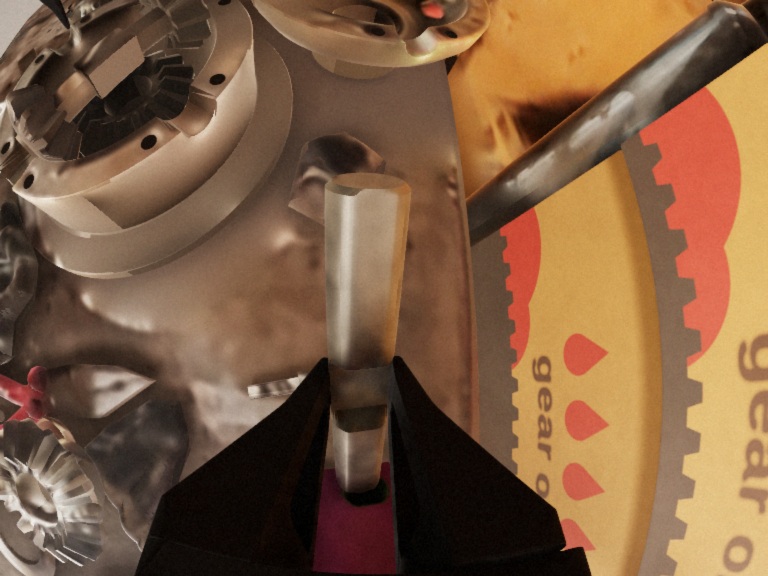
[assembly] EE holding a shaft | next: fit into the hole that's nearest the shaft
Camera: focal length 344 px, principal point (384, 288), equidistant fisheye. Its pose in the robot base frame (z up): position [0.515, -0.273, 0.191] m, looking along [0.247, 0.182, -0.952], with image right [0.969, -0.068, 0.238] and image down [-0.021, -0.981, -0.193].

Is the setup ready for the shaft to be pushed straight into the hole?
No. Tilt the shaft's back end 12° away from the camera, pivoting on its leading end. Shift the shaft 0.37 cm right and 0.48 cm towards the camera. Then guide it straight in.
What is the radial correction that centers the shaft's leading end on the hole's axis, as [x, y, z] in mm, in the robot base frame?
[2.6, -2.7, 4.7]
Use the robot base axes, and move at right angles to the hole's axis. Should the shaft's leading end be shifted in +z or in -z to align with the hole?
+z
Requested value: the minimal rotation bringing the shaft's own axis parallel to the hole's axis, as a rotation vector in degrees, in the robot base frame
[-12, 1, -2]
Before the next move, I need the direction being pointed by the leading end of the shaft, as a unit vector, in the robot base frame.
[0.04, -0.75, -0.66]
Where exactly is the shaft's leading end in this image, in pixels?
(357, 477)
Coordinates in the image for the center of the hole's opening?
(365, 489)
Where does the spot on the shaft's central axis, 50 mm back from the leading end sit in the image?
(359, 412)
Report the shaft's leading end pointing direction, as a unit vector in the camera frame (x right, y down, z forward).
[-0.07, 0.86, 0.51]
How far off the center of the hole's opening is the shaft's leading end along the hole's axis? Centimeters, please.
0.35 cm
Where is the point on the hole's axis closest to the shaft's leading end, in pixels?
(365, 485)
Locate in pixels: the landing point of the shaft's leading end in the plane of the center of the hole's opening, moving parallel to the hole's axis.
(357, 481)
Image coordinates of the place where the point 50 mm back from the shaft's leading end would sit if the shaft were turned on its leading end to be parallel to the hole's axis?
(360, 393)
